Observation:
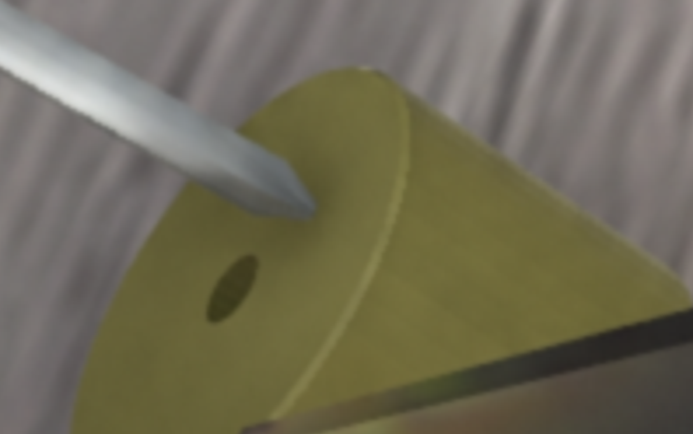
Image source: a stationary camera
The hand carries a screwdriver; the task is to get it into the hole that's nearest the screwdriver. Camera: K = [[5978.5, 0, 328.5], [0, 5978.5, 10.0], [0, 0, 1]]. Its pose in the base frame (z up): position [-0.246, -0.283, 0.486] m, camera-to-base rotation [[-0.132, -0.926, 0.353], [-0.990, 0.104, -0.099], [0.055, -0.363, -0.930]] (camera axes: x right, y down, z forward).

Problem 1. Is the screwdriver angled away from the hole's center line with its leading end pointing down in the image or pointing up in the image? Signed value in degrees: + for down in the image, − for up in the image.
-4
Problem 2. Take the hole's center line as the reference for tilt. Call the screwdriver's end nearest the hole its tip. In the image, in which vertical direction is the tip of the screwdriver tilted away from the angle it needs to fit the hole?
Up
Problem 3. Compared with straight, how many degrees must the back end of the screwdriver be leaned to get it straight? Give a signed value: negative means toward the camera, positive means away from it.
-6°
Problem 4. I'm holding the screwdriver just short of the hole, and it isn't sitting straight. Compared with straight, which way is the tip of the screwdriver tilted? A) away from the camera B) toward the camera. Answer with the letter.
B
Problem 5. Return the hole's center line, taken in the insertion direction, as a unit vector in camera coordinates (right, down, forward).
[0.76, 0.52, 0.39]
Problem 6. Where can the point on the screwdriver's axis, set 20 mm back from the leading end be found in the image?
(94, 89)
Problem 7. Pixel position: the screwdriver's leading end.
(312, 212)
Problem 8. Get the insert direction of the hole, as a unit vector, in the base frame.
[-0.45, -0.74, -0.51]
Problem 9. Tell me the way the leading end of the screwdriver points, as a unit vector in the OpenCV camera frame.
[0.83, 0.48, 0.28]
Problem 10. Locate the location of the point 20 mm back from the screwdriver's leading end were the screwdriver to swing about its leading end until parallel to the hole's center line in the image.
(111, 79)
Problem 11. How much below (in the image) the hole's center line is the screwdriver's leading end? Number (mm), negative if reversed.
-8.4
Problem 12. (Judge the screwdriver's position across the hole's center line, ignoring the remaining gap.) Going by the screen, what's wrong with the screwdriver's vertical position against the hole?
It's high
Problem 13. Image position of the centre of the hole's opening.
(232, 288)
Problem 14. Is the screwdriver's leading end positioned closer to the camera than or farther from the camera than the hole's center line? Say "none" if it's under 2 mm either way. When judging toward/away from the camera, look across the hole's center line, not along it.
closer
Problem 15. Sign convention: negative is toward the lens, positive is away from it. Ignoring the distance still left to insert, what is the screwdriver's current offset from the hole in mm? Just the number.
-6.6
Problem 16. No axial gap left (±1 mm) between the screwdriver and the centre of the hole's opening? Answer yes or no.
yes
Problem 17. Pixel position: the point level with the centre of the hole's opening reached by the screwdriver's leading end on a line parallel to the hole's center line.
(320, 217)
